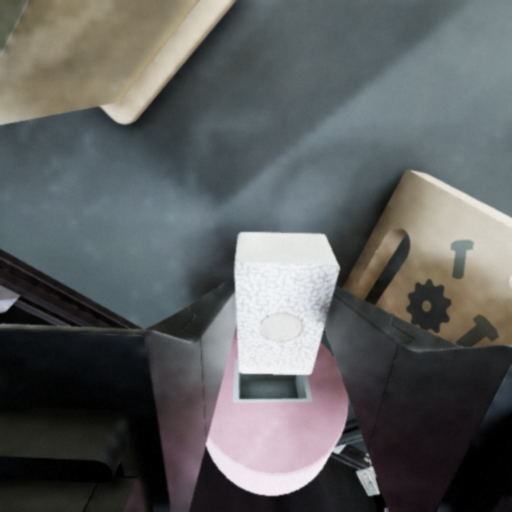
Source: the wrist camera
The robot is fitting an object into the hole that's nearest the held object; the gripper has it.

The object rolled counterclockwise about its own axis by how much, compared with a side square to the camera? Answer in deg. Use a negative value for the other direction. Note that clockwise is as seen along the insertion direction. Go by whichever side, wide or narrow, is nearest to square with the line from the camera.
7.9
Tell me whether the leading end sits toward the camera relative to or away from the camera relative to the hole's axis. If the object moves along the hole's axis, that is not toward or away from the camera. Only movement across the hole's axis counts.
away
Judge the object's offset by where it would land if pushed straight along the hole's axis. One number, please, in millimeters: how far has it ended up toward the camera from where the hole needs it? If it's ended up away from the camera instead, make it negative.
-2.3 mm
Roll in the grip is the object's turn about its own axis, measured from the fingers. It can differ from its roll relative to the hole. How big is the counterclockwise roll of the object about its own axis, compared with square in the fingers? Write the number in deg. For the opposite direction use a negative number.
0.7
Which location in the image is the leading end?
[273, 355]
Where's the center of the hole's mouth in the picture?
[271, 379]
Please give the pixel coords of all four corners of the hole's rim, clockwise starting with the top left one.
[239, 361], [300, 361], [306, 398], [237, 399]
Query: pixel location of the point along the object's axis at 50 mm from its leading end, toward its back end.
[281, 286]
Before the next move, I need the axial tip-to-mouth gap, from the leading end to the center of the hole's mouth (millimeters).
19.6 mm
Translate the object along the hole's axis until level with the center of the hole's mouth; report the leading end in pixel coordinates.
[271, 375]
